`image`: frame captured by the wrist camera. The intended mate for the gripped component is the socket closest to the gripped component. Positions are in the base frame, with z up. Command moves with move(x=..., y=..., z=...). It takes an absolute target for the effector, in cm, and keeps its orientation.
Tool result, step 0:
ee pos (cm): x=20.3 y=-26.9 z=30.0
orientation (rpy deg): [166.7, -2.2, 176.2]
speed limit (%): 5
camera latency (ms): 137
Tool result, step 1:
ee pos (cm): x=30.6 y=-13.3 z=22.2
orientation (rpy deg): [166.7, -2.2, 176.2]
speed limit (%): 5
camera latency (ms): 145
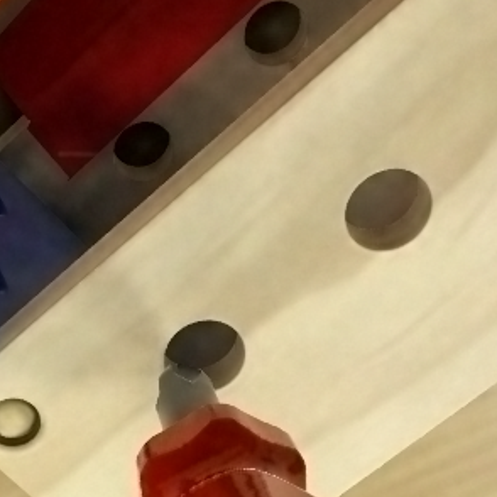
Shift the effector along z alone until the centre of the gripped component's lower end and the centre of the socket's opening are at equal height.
move(x=30.6, y=-13.3, z=21.6)

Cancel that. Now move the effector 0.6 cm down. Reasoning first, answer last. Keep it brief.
Now at x=30.6 y=-13.3 z=22.2
Move by x=0.0 y=0.0 z=-0.6
x: 30.6 + 0.0 = 30.6
y: -13.3 + 0.0 = -13.3
z: 22.2 - 0.6 = 21.6
=> move(x=30.6, y=-13.3, z=21.6)
